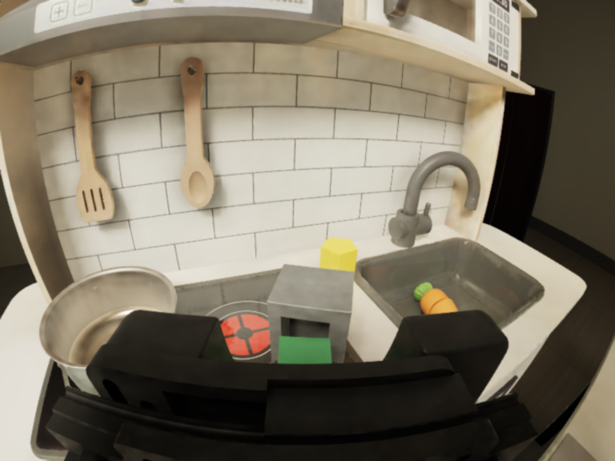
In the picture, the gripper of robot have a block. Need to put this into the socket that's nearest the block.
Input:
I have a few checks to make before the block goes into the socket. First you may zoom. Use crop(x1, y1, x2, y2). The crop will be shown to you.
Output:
crop(240, 280, 370, 410)
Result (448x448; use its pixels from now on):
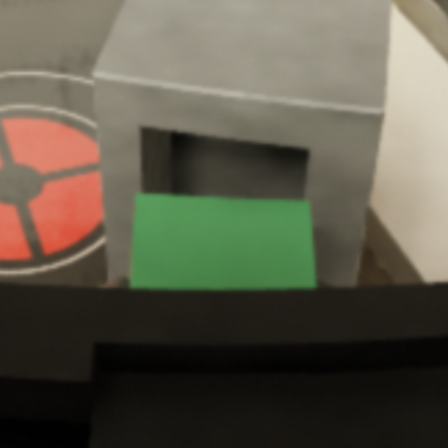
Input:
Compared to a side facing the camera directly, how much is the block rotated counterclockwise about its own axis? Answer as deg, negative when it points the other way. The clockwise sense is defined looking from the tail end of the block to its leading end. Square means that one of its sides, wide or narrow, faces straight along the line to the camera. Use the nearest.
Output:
-6
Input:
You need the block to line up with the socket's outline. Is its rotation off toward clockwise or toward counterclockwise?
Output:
It's off toward clockwise.
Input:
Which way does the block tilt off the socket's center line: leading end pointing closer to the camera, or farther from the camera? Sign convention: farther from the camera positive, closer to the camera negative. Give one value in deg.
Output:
-11
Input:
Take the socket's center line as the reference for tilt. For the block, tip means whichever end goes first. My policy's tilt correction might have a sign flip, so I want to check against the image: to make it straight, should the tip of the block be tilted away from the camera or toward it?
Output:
The tip should be tilted away from the camera.
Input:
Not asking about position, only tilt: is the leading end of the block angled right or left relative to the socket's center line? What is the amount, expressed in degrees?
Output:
12° left
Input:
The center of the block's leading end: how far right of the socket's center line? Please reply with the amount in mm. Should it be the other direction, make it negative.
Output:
-0.2
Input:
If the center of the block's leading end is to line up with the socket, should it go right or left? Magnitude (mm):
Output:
0.2 mm right
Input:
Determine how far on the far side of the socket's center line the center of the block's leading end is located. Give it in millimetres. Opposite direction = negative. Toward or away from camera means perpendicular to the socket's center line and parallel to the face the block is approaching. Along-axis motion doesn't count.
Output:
-0.2
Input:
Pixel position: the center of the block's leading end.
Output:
(210, 257)
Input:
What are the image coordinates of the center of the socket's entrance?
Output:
(220, 220)
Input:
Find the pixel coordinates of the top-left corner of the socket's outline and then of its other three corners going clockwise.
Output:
(139, 125), (309, 148), (292, 301), (146, 279)
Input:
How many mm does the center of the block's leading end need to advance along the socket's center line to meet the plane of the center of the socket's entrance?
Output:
8.8 mm
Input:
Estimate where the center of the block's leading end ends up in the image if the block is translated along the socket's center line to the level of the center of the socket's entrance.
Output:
(220, 219)
